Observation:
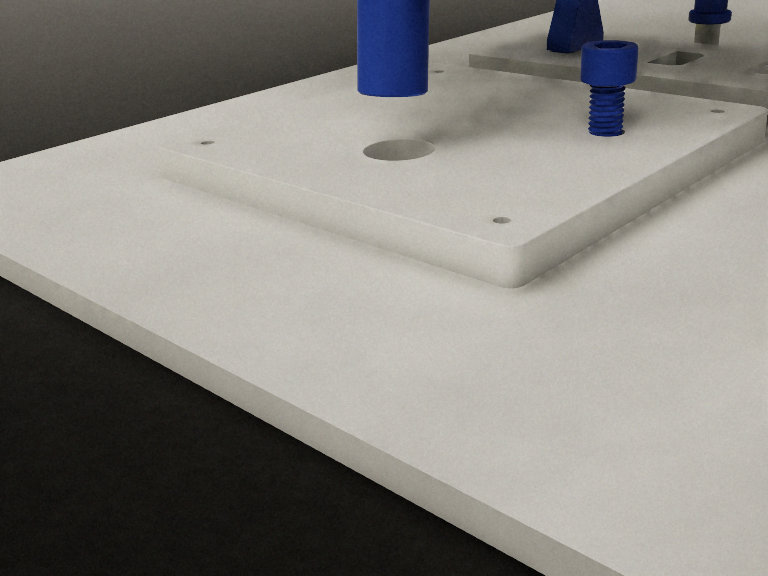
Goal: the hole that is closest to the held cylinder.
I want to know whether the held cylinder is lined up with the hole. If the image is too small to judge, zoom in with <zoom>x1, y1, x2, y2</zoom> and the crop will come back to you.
<zoom>250, 0, 500, 250</zoom>
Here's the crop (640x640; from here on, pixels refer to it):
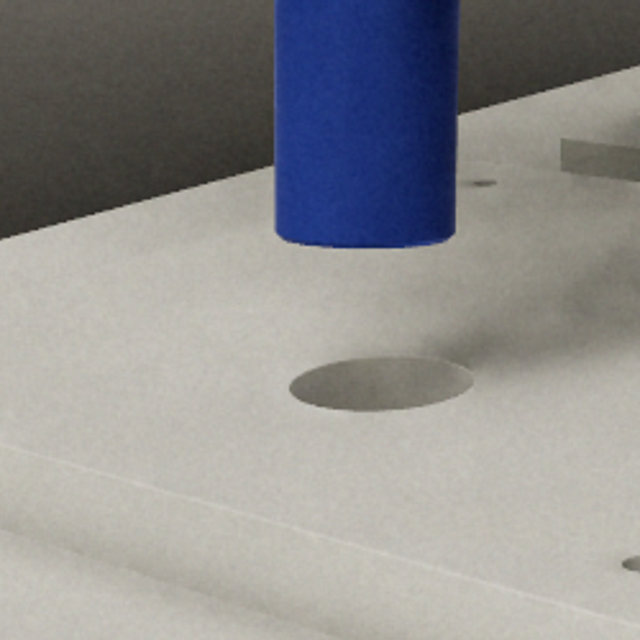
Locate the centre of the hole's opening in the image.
[381, 381]
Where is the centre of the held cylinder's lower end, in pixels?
[365, 237]
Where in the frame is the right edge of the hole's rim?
[473, 377]
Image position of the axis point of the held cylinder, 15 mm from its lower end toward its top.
[366, 59]
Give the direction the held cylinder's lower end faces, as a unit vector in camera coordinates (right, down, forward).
[-0.01, 0.94, 0.34]
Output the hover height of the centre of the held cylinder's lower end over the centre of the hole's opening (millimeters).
13.8 mm
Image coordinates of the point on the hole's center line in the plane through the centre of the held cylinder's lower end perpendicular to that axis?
[374, 231]
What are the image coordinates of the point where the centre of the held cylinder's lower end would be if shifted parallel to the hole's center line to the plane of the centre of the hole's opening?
[372, 388]
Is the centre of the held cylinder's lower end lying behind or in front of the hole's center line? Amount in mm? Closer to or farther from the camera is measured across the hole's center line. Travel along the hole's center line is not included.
in front, 2.0 mm
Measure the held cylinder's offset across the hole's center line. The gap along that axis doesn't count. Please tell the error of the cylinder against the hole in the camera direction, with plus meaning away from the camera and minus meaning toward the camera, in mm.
-2.0 mm
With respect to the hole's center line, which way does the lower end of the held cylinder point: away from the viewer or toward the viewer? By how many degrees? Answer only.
toward, 6°
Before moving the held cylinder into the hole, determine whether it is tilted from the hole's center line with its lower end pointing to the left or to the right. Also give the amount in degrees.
left, 3°
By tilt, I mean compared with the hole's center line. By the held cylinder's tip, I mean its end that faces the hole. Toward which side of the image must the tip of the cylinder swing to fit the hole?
Right
